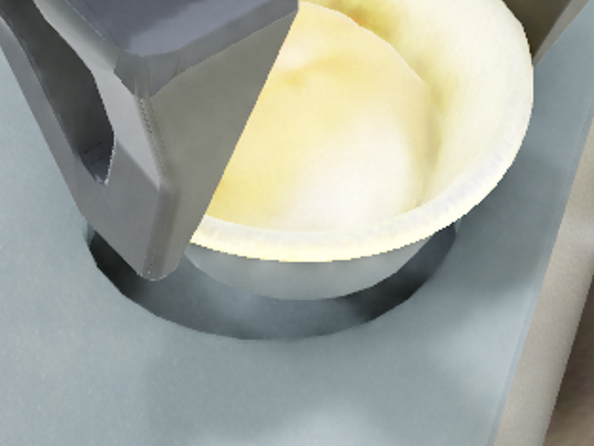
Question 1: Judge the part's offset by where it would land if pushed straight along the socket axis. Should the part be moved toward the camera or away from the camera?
away from the camera
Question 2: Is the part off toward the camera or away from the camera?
toward the camera
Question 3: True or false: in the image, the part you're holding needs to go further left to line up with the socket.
True
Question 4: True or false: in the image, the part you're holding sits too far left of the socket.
False
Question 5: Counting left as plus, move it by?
3 mm
